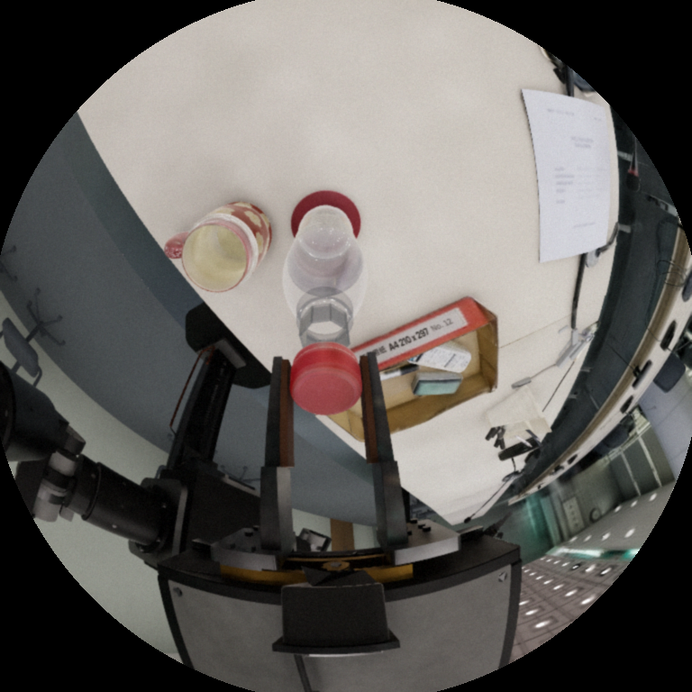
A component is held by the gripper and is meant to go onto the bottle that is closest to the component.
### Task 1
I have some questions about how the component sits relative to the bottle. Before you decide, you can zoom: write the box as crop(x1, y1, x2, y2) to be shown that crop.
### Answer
crop(270, 270, 420, 420)
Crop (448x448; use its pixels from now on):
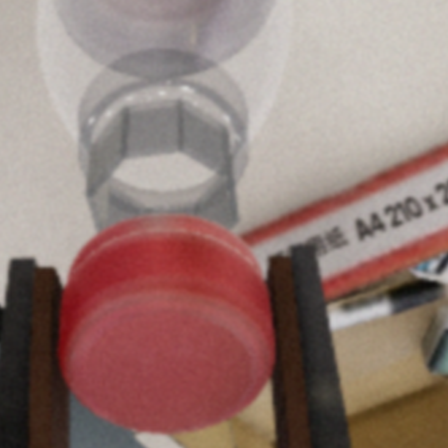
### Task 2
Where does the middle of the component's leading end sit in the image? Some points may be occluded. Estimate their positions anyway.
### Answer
(165, 292)
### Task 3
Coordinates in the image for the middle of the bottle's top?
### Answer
(163, 208)
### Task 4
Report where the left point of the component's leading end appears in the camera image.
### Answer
(66, 293)
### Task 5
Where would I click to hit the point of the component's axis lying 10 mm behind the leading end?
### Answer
(166, 336)
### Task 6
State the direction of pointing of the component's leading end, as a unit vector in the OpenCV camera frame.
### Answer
[-0.08, -0.58, 0.81]
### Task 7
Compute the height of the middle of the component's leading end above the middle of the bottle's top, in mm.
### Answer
15
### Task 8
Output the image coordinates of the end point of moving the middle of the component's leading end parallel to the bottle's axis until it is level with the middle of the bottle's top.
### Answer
(164, 230)
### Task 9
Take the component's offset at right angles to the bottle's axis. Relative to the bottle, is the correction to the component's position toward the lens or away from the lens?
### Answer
Toward the lens
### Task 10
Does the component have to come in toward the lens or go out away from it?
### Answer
in
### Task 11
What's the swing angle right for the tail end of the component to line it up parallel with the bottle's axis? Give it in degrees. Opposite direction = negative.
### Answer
0
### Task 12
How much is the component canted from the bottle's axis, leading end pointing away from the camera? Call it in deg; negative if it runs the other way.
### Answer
6
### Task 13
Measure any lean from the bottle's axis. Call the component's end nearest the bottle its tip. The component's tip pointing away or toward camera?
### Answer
away
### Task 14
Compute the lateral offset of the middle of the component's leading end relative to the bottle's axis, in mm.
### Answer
5
